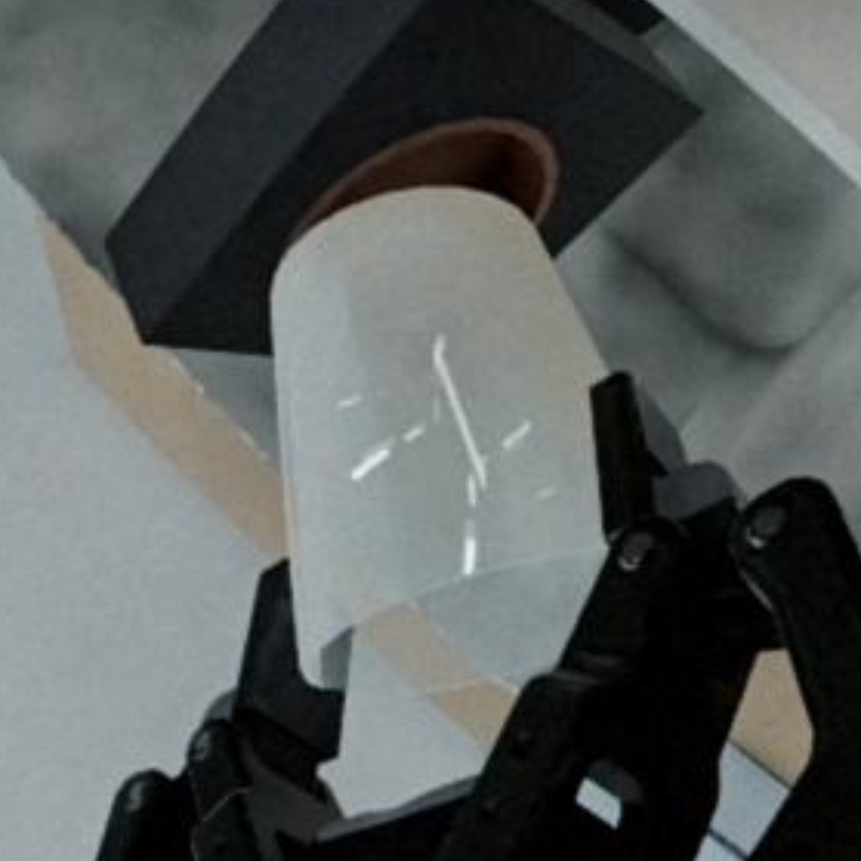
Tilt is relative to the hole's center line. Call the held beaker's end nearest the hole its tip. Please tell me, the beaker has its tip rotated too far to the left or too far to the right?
Too far to the right.
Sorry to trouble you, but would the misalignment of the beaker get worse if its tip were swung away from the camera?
Yes
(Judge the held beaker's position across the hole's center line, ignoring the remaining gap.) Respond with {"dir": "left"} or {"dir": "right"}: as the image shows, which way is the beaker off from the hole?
{"dir": "left"}
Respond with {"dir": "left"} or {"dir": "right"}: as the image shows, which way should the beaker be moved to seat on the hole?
{"dir": "right"}
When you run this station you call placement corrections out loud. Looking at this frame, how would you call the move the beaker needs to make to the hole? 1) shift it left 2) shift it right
2
